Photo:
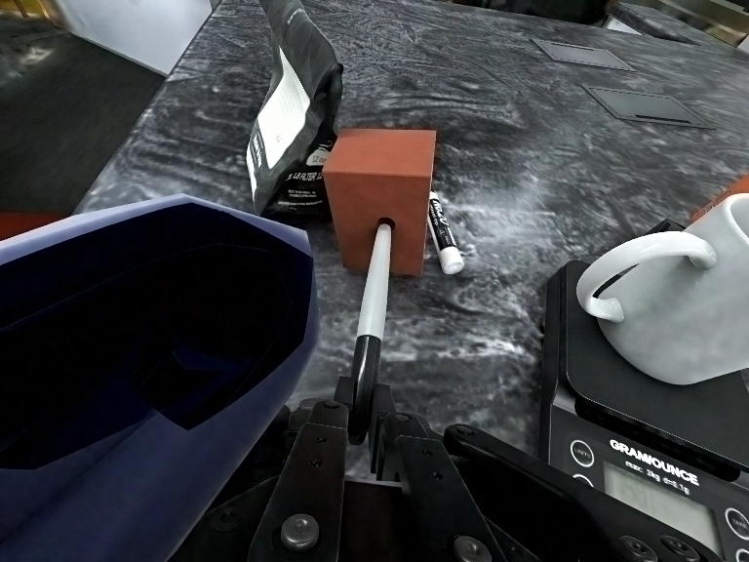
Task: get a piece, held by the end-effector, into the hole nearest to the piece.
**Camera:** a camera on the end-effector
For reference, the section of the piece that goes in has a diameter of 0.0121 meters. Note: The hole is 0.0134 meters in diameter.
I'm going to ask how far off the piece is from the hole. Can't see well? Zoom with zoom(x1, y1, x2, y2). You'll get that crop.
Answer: zoom(340, 190, 440, 290)
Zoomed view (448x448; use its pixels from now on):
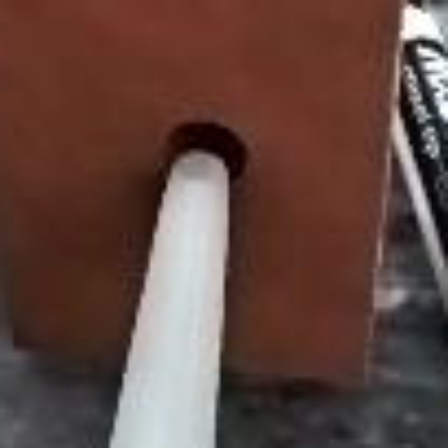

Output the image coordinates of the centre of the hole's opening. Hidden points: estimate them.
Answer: (205, 154)

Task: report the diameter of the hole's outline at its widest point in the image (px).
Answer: 86

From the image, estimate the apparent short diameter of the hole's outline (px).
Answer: 64

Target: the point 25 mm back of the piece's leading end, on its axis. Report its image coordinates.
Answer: (184, 282)

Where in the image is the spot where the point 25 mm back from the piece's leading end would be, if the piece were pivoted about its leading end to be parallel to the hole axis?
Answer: (174, 280)

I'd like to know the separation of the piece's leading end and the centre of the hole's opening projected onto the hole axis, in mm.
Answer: 0.2

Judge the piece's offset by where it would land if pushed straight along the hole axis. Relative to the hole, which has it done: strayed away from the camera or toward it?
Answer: away

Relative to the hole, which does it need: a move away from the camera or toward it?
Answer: toward

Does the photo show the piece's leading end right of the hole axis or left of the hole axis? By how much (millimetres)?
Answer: 0.3 mm left

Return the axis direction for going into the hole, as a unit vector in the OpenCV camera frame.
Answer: [0.18, -0.79, 0.59]

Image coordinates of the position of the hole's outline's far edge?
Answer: (198, 185)

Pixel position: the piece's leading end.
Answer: (201, 163)

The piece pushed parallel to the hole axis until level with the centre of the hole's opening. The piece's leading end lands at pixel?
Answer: (201, 162)

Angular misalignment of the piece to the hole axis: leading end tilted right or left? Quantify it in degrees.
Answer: 4° left

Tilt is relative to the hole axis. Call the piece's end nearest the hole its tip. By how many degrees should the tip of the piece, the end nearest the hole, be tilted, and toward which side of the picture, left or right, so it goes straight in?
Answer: 4° to the right
